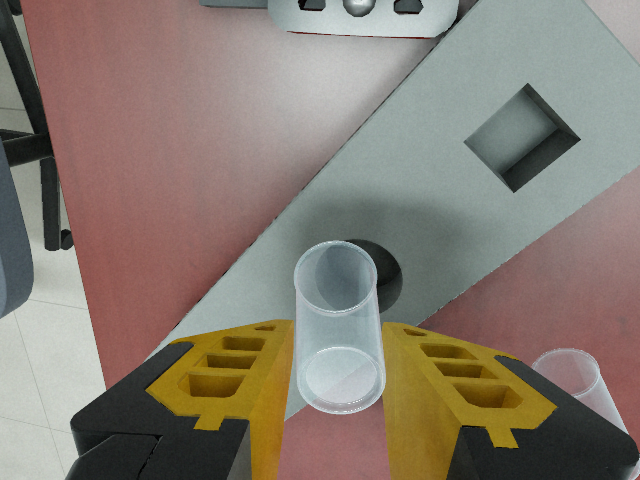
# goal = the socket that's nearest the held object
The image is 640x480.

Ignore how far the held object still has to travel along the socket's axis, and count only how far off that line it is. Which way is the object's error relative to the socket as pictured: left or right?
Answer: Left

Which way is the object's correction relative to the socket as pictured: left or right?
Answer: Right

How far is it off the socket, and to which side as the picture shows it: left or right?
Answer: 8.6 mm to the left

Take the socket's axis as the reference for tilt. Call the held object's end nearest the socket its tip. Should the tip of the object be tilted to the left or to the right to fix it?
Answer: The tip should be tilted to the right.

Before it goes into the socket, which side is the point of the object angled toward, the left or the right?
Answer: It's angled toward the left.

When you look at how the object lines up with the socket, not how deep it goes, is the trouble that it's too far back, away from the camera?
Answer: No

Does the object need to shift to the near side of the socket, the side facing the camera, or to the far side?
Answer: far

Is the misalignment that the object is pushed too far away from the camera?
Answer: No
